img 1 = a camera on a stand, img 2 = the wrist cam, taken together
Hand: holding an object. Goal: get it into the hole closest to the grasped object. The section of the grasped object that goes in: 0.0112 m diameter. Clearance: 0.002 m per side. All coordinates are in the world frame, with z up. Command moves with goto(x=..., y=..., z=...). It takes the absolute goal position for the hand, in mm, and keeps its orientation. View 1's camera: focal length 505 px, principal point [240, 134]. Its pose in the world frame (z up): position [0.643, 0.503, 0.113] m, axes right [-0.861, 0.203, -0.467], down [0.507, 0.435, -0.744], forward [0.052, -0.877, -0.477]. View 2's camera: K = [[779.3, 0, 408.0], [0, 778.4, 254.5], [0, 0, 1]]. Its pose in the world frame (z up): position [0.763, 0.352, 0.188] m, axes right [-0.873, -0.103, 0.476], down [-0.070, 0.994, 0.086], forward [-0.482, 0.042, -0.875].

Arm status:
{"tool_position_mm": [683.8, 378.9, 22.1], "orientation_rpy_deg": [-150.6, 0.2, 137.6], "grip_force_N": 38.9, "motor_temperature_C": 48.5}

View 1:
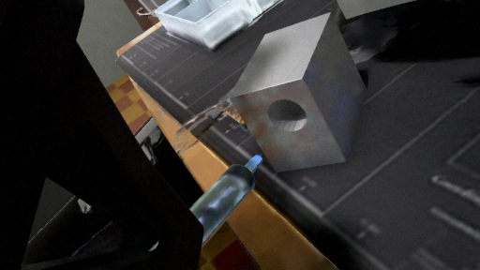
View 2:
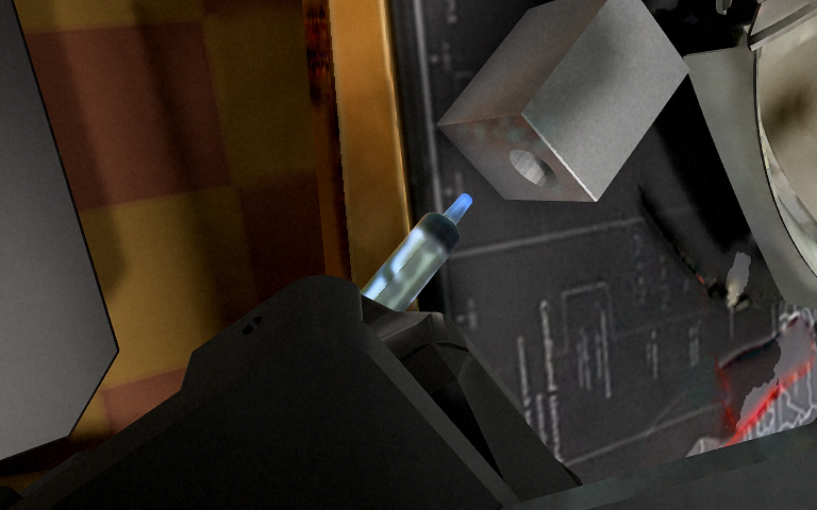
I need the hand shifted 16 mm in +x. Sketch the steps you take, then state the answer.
Now at [683.8, 378.9, 22.1]
Move by [16.0, 0.0, 0.0]
x: 683.8 + 16.0 = 699.8
y: 378.9 + 0.0 = 378.9
z: 22.1 + 0.0 = 22.1
Answer: goto(x=699.8, y=378.9, z=22.1)
